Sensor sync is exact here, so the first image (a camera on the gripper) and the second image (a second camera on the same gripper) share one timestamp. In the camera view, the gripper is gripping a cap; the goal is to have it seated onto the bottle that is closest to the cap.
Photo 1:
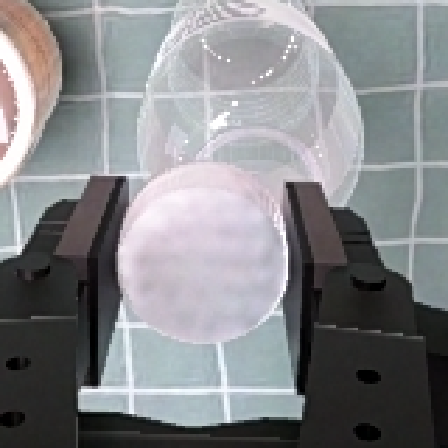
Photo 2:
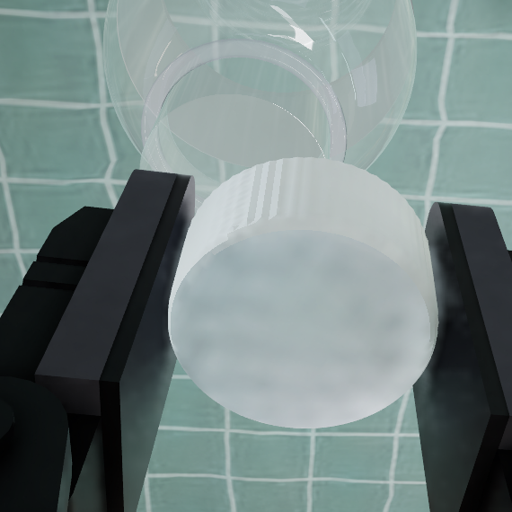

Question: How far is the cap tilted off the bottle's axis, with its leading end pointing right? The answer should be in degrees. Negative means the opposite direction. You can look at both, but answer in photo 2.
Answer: 0

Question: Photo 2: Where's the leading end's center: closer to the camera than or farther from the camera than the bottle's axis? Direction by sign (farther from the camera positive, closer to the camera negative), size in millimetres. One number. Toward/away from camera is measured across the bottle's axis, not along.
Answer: 2.1

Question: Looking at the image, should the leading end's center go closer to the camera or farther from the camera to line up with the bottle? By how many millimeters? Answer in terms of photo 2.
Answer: 2.1 mm closer

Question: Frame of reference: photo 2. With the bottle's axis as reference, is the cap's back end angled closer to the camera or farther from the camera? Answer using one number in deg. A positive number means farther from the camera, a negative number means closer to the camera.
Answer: 0
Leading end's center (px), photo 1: (203, 235)
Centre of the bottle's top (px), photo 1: (256, 218)
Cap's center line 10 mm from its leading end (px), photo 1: (202, 260)
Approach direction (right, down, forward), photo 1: [0.03, -0.26, 0.97]
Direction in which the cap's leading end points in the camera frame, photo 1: [0.02, -0.26, 0.97]
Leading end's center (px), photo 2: (307, 264)
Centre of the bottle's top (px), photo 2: (235, 182)
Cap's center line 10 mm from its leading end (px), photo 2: (304, 315)
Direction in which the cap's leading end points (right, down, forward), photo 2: [0.00, -0.53, 0.85]
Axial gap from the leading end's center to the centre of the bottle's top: 14.3 mm
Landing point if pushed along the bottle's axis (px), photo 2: (310, 206)
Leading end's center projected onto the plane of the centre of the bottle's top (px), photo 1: (205, 205)

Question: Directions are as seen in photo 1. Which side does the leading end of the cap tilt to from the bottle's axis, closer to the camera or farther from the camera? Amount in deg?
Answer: 0 degrees

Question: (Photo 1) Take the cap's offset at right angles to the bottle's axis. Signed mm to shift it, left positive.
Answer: -10.5 mm
